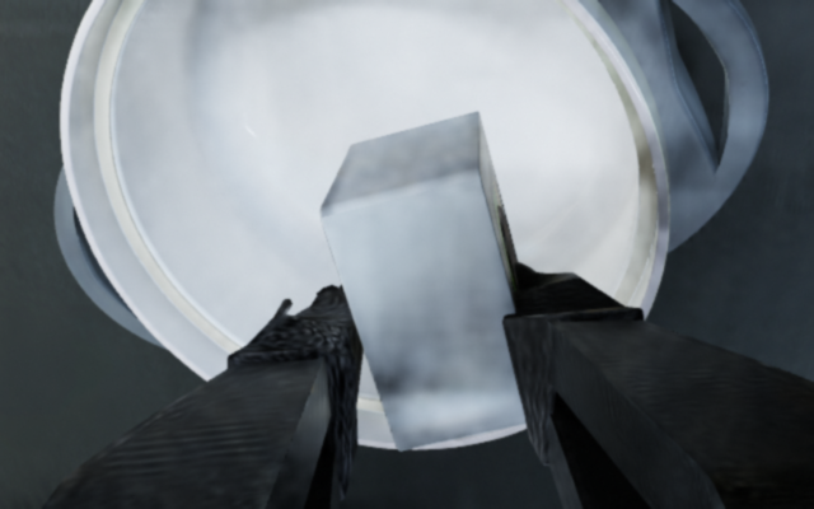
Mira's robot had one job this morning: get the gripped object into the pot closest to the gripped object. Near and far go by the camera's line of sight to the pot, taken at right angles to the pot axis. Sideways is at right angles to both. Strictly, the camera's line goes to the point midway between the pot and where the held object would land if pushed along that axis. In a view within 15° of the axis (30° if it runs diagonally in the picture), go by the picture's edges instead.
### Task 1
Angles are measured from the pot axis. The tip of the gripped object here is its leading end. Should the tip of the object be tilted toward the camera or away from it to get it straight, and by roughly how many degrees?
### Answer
Toward the camera, 14°
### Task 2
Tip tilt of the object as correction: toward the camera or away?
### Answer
As correction, the tip should be tilted 14° toward the camera.
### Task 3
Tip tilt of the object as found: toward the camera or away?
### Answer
As found, the tip is tilted 14° away from the camera.
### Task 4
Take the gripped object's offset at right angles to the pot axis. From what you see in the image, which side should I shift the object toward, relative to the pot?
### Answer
The left
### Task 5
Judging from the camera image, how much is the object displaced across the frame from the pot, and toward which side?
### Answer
17.1 mm toward the right
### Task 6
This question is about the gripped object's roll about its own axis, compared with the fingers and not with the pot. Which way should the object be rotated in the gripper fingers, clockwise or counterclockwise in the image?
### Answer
Clockwise
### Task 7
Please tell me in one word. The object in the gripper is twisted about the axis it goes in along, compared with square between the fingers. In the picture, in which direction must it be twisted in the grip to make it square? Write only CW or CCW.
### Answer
CW
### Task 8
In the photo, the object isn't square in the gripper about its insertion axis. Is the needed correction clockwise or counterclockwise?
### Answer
Clockwise
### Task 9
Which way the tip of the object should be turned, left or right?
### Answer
It should be turned to the right.
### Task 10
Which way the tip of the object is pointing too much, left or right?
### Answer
It points too much to the left.
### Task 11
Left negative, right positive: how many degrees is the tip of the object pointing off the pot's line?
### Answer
-4°
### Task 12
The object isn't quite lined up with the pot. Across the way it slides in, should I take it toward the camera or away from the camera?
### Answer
away
